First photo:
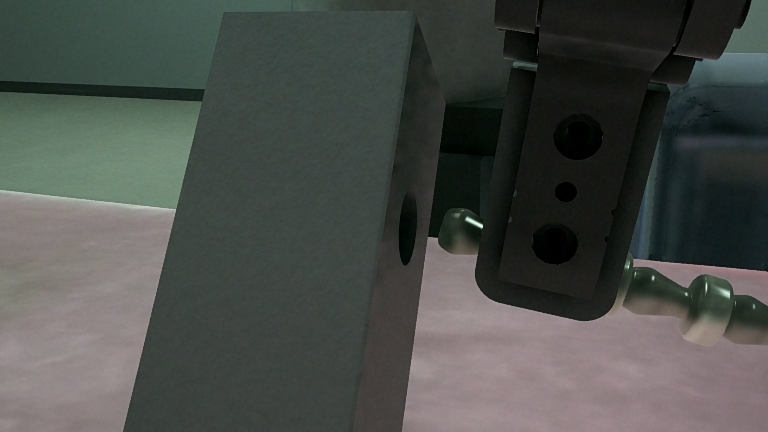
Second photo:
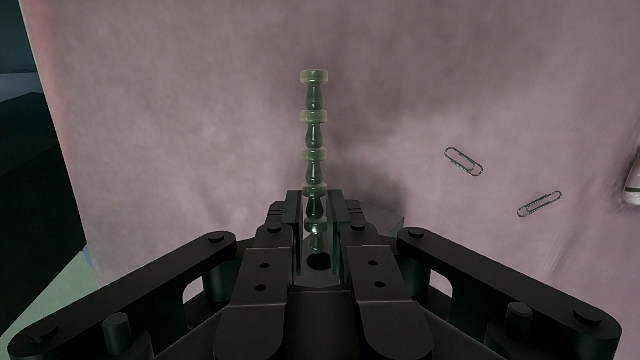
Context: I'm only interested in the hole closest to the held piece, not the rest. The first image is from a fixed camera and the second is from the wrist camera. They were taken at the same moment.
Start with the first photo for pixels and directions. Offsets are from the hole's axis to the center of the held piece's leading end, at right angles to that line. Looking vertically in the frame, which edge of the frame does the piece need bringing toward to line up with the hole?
The bottom edge

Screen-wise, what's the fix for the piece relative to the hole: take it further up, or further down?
Take it further down on the screen.

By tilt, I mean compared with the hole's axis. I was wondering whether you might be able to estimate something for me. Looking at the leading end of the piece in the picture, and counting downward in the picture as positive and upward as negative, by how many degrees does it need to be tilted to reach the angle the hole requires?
+13°

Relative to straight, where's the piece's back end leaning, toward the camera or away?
It's leaning away from the camera.

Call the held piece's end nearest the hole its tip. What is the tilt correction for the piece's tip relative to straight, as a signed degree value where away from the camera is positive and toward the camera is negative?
+6°

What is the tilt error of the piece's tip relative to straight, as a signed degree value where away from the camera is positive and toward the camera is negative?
-6°

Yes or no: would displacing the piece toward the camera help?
Yes

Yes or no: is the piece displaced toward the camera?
No

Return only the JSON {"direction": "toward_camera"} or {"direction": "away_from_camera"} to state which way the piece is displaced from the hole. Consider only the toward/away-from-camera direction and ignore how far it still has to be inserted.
{"direction": "away_from_camera"}
